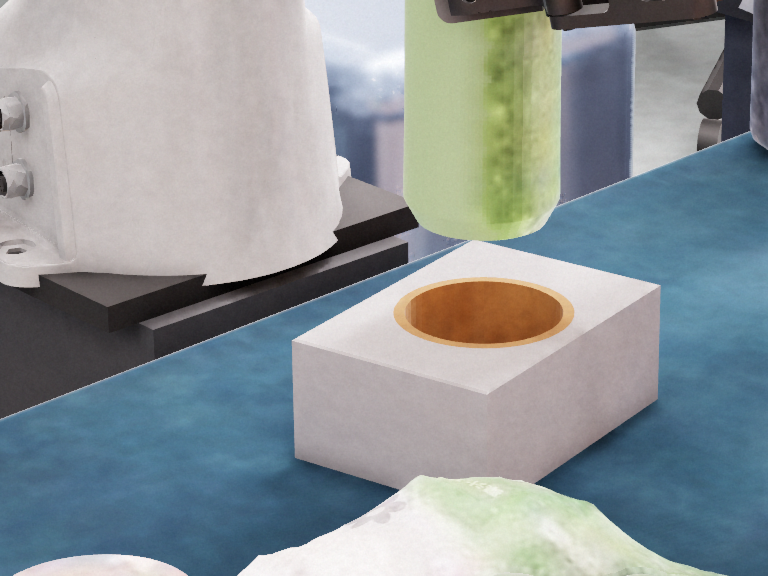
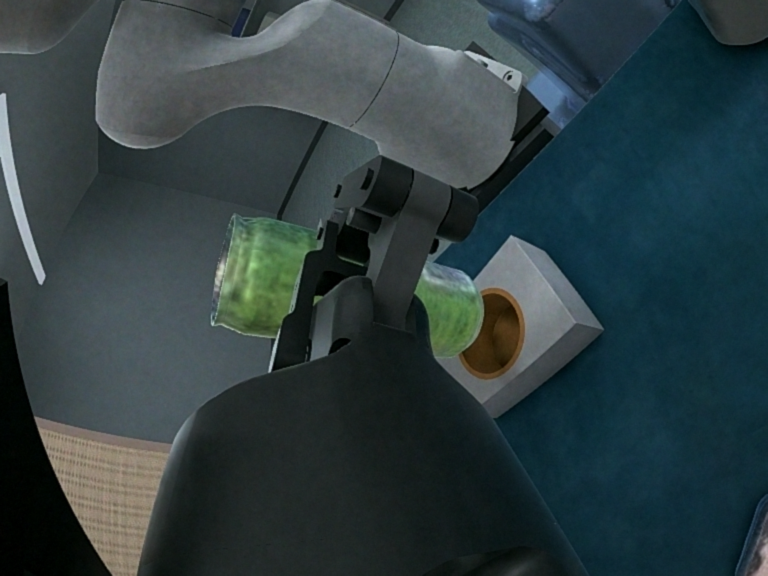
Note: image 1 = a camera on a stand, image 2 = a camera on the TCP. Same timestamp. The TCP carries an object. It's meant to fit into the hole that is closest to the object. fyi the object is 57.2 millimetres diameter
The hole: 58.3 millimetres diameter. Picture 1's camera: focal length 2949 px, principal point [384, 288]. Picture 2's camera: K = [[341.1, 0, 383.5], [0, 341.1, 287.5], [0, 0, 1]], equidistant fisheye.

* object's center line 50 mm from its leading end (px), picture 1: [483, 88]
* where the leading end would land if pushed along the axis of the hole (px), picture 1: [481, 302]
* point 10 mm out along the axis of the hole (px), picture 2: [478, 331]
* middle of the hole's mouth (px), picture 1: [484, 311]
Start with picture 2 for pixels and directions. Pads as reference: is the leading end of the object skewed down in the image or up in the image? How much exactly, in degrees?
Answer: 0°
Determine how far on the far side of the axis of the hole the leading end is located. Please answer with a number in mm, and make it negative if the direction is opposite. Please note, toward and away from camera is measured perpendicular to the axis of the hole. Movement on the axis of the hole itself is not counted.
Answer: -0.4
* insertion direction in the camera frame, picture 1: [0.01, 0.92, 0.38]
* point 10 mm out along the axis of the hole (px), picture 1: [484, 286]
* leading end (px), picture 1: [481, 217]
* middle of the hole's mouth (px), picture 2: [487, 333]
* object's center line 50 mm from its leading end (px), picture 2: [394, 303]
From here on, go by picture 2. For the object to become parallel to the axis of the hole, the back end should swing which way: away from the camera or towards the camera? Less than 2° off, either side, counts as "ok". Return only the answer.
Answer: ok
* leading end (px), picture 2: [457, 315]
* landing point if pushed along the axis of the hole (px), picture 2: [490, 321]
